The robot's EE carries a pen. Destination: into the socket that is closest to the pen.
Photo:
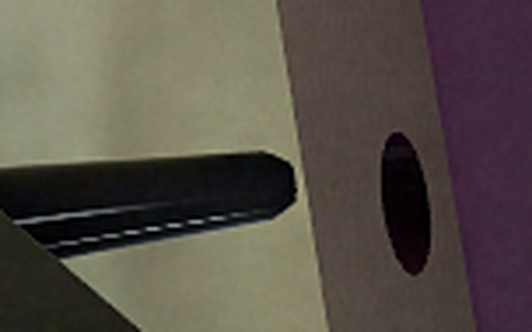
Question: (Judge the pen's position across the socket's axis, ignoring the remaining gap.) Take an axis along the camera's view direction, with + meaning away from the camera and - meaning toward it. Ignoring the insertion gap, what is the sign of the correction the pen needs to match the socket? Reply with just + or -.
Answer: -
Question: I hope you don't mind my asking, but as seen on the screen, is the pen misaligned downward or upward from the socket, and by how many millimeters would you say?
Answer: Upward, 3 mm
